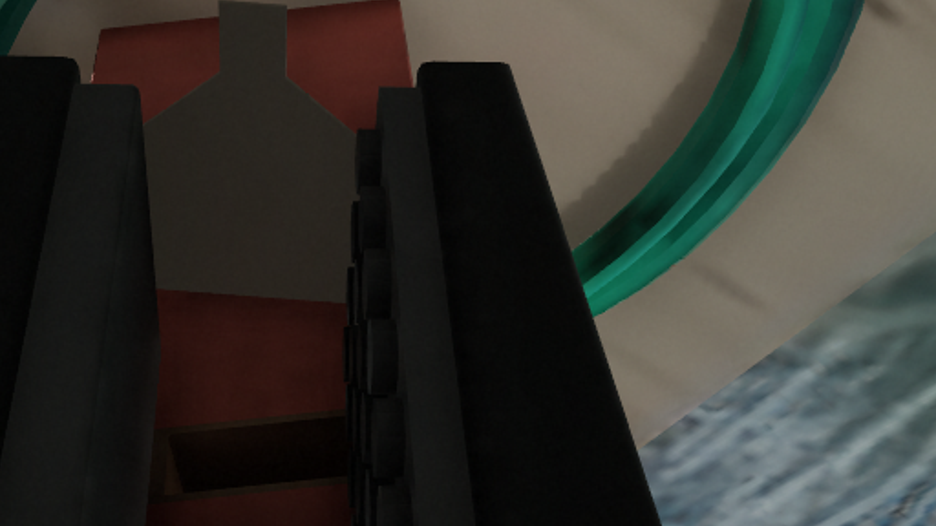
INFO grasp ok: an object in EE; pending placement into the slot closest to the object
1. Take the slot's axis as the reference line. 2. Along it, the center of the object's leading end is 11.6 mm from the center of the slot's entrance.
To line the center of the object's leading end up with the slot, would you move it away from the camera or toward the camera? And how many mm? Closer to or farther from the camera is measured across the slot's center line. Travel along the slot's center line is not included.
0.0 mm

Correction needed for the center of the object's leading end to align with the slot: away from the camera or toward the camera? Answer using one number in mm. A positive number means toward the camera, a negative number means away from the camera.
0.0

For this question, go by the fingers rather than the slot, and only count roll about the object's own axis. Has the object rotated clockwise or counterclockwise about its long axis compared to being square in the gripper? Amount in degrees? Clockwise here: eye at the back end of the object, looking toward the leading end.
clockwise, 6 degrees

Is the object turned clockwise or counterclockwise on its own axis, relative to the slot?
clockwise

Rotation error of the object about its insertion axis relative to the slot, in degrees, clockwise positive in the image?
+7

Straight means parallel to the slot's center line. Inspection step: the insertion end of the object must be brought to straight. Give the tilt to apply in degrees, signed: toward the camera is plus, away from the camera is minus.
2°

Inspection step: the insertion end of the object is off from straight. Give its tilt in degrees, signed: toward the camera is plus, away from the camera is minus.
-2°

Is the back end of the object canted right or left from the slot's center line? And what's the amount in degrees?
right, 8 degrees

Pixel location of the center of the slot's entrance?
[272, 452]

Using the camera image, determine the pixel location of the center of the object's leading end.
[250, 317]

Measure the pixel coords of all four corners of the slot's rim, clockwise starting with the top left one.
[168, 434], [376, 412], [382, 472], [164, 495]

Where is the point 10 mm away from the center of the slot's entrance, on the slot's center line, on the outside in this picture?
[249, 338]

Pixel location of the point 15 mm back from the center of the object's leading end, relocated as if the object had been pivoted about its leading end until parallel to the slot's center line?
[205, 94]

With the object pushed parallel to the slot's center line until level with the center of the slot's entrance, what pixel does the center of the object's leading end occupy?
[277, 451]
